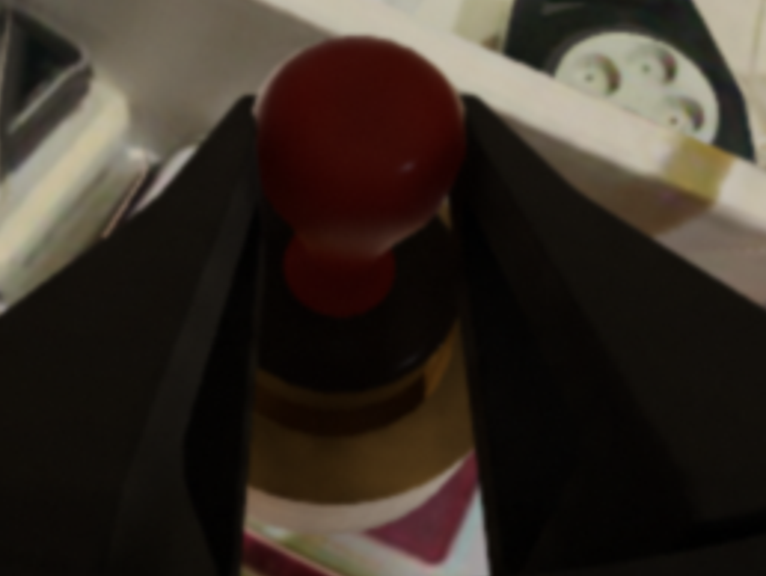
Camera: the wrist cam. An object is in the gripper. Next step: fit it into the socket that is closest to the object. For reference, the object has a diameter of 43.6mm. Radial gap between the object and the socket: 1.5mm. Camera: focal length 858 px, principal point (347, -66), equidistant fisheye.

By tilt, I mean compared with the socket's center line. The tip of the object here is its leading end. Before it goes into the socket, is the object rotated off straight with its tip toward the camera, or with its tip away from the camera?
It's rotated with its tip away from the camera.
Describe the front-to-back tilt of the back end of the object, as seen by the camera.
Leaning toward the camera
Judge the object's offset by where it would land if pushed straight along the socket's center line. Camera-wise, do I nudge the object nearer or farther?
nearer
